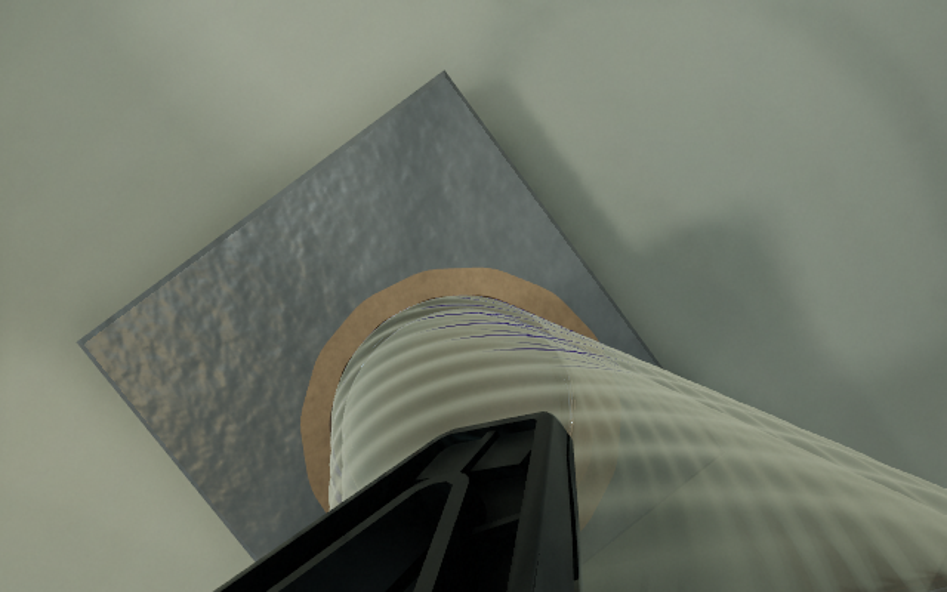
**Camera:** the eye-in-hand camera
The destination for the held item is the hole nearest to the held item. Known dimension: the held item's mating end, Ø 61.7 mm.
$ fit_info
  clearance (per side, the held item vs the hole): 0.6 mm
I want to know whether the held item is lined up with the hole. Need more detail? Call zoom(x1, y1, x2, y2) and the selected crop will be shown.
zoom(190, 90, 670, 570)
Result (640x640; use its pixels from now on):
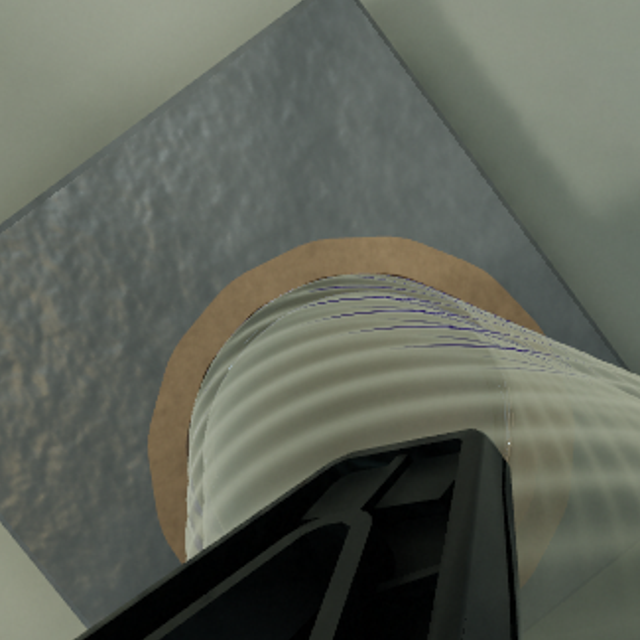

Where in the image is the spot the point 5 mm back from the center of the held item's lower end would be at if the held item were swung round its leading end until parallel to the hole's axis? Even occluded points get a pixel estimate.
(358, 440)

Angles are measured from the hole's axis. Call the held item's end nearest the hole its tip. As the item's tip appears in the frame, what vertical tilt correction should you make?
Tip tilted down

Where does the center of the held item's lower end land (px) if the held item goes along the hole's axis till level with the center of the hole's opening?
(352, 429)

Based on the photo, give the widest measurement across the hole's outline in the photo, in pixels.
356 px

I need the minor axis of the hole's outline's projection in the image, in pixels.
347 px

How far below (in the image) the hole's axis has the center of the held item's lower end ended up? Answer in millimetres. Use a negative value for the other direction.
-3.8

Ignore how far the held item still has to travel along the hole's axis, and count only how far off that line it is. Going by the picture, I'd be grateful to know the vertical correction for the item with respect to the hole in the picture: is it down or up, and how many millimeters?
Down, 3.8 mm

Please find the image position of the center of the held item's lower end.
(355, 434)

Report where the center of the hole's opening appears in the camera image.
(365, 450)

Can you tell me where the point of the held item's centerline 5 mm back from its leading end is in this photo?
(362, 444)

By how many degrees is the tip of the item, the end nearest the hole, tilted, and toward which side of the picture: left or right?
7° to the left

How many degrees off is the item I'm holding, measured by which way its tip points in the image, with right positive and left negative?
-7°

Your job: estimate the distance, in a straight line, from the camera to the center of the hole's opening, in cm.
21.2 cm

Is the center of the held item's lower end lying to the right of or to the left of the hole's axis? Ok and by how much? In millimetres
left, 2.3 mm

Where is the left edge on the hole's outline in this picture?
(185, 454)

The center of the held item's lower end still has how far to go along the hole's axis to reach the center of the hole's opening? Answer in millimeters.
Can't tell exactly when looking along the axis: about 0 to 10 mm. A look from the side would settle it.

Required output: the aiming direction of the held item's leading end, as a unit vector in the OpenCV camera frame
[-0.23, -0.20, 0.95]
